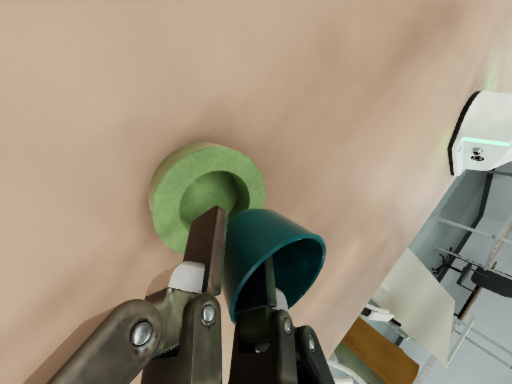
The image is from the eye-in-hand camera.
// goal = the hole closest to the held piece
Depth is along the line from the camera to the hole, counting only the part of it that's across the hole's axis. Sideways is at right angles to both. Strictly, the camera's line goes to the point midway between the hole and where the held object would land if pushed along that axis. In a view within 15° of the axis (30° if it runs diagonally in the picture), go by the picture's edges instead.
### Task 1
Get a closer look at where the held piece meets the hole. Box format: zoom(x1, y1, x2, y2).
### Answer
zoom(160, 80, 370, 290)
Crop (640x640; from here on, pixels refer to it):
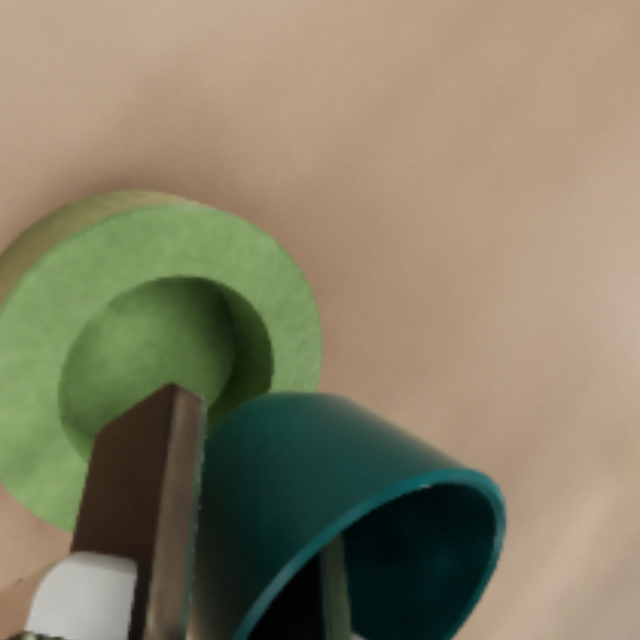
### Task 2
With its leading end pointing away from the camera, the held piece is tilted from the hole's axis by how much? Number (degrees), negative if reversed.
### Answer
-7
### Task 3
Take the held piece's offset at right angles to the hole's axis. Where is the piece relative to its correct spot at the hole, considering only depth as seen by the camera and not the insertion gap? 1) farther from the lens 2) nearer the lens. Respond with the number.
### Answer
1
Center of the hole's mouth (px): (176, 385)
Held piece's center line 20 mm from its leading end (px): (306, 528)
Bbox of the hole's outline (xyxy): [58, 275, 273, 484]
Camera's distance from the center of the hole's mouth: 16.2 cm
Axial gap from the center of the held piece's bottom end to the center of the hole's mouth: 34.1 mm
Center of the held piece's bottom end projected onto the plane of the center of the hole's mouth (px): (203, 412)
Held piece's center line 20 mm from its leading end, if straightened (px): (306, 518)
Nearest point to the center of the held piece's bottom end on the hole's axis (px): (231, 442)
